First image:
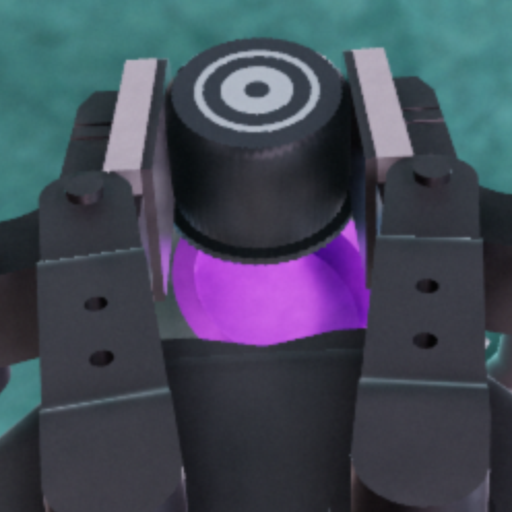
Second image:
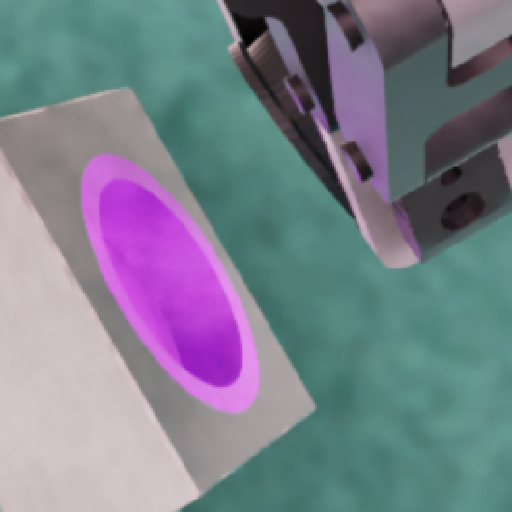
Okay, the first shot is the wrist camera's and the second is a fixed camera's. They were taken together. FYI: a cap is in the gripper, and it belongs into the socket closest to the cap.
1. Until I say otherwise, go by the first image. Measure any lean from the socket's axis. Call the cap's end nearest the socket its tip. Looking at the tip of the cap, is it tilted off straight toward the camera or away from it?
Toward

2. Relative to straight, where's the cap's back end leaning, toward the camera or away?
It's leaning away from the camera.

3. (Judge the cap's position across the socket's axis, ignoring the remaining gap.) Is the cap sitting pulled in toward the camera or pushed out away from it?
Pulled in toward the camera, 3 mm.

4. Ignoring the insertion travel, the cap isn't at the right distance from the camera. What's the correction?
Move it farther from the camera.

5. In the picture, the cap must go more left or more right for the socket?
More right

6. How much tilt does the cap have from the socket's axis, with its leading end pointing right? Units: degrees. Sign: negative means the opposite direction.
14.3

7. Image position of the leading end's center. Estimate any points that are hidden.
(261, 192)

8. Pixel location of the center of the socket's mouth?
(284, 280)

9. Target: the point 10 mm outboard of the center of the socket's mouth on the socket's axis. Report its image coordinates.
(297, 248)

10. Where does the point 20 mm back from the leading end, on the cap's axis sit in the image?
(257, 99)

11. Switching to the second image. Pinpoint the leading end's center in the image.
(299, 139)

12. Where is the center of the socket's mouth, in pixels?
(172, 282)

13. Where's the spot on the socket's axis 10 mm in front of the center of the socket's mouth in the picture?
(230, 247)

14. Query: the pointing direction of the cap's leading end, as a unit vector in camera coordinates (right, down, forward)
[-0.79, 0.60, 0.15]

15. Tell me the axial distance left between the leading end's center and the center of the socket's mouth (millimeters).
25 mm

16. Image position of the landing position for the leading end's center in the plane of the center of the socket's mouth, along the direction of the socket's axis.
(155, 227)

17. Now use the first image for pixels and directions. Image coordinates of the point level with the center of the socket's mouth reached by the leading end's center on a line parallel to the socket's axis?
(233, 278)

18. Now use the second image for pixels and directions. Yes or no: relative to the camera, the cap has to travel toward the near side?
Yes

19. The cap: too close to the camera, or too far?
Too far
